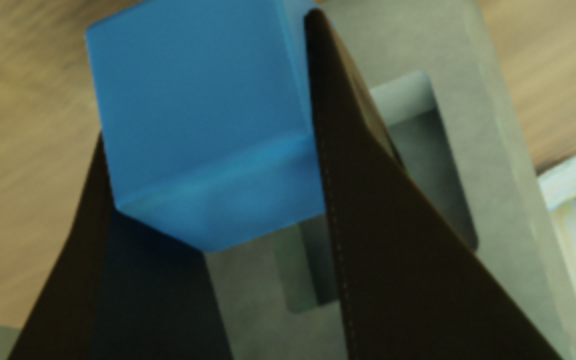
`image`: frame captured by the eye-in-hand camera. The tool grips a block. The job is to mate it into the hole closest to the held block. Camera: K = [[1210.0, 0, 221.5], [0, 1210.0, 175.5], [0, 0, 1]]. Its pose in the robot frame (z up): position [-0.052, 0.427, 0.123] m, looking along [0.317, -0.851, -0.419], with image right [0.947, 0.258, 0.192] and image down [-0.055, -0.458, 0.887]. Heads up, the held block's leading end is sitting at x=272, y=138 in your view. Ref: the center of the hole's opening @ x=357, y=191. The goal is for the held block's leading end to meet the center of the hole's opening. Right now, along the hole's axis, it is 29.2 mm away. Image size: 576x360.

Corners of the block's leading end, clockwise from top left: x=172, y=89, x=335, y=20, x=383, y=194, x=207, y=258
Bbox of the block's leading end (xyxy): [172, 20, 383, 258]
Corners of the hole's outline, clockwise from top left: x=248, y=138, x=426, y=66, x=482, y=251, x=288, y=317
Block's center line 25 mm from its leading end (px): x=201, y=83
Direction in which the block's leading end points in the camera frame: [0.44, 0.28, 0.85]
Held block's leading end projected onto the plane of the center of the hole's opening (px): x=339, y=192

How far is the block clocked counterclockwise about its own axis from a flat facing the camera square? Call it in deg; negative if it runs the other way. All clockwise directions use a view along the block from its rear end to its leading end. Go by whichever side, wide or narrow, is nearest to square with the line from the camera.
-35

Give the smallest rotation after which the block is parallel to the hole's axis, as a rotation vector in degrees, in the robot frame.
[-1, -1, 0]

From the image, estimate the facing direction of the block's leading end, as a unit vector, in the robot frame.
[0.67, -0.74, -0.02]

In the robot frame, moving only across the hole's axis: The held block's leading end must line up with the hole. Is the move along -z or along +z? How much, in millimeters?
+z, 1 mm

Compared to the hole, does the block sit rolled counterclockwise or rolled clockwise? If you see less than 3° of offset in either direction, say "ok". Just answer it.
ok

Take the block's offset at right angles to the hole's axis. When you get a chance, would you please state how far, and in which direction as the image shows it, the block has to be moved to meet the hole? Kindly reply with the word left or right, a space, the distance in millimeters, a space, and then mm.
right 4 mm

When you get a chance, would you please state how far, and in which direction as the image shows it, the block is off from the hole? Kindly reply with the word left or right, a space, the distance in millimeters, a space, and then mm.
left 4 mm

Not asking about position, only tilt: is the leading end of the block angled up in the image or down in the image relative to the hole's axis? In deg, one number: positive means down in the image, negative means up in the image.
-1

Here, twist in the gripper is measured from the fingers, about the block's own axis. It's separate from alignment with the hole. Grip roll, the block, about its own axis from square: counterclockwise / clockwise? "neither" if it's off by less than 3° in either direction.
neither
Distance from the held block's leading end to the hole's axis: 4 mm
